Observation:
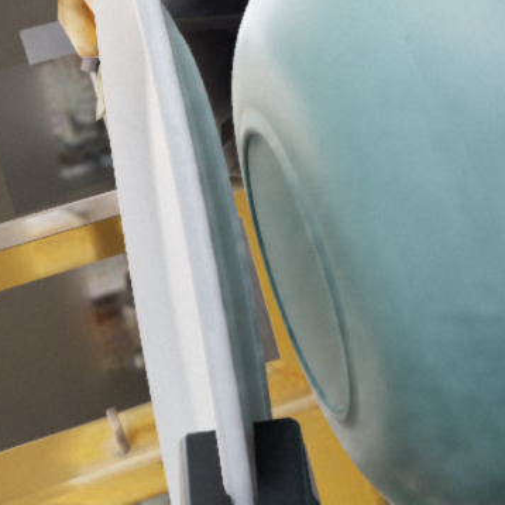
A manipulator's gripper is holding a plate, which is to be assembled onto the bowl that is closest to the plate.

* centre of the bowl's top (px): (290, 272)
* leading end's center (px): (212, 308)
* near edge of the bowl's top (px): (323, 260)
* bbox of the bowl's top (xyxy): [237, 113, 353, 429]
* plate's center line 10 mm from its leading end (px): (169, 316)
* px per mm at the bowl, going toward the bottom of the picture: 4.4
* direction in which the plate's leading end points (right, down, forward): [0.97, -0.16, 0.20]
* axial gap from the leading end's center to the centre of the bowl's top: 19.4 mm
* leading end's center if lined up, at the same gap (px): (210, 297)
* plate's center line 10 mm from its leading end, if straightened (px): (170, 322)
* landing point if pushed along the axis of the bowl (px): (292, 282)
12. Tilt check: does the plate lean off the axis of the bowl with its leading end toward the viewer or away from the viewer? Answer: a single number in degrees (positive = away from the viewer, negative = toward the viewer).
1
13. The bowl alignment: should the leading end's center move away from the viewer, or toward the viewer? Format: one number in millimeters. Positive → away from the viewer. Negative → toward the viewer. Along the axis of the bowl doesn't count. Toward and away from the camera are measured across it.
-2.2
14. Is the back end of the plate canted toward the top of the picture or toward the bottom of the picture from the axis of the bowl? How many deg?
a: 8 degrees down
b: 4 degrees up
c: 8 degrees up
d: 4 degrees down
c
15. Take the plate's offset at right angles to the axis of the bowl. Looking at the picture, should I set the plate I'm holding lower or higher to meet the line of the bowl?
higher
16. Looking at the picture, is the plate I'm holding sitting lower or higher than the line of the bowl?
lower
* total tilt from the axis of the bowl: 8 degrees
